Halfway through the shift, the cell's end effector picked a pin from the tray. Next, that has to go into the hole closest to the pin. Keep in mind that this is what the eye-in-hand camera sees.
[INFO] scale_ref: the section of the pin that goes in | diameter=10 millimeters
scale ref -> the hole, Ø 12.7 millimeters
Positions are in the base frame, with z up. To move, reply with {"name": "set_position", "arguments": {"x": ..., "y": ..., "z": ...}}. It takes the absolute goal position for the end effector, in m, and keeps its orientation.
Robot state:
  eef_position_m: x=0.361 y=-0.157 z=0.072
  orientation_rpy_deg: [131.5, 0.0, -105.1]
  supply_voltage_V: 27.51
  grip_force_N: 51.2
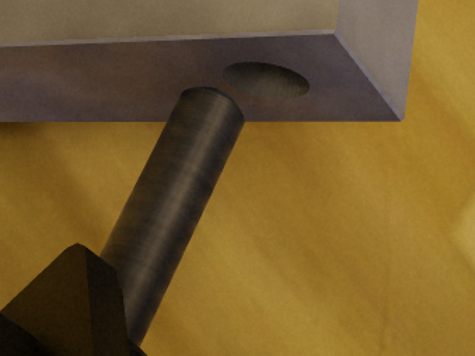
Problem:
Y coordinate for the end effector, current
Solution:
-0.157

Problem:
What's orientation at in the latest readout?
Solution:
[131.5, 0.0, -105.1]
